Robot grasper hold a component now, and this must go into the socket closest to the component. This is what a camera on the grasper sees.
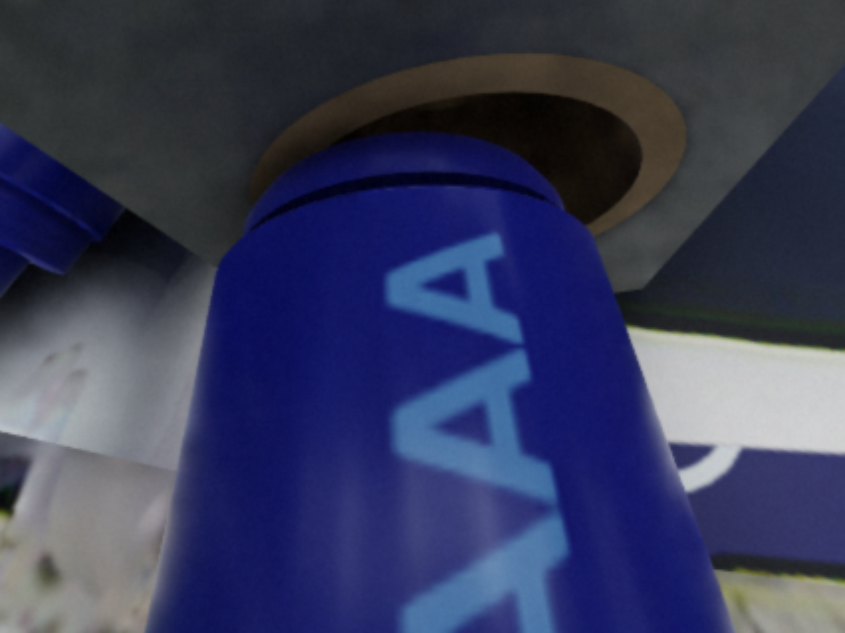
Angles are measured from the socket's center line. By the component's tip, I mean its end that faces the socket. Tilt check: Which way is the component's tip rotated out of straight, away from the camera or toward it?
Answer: The tip is rotated 3.9° away from the camera.

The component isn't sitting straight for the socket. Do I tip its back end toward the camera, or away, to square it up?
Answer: Away

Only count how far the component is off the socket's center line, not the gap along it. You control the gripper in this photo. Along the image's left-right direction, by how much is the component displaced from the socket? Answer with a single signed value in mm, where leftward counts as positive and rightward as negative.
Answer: +6 mm

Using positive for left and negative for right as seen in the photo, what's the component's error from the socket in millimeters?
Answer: +6 mm

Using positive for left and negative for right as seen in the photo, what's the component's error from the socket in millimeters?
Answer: +6 mm

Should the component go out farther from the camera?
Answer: Yes

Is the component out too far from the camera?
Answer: No
